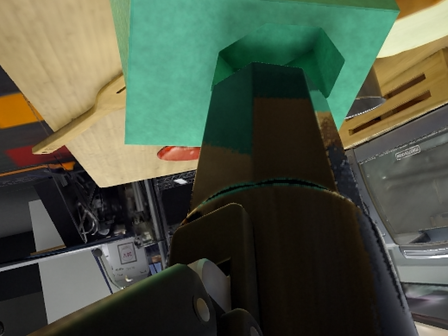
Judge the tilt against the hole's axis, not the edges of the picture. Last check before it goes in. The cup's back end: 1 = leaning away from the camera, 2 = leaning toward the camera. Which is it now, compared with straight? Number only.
2
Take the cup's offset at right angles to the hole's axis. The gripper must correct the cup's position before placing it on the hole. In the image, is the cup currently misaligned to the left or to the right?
To the left
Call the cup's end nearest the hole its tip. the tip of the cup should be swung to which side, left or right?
left
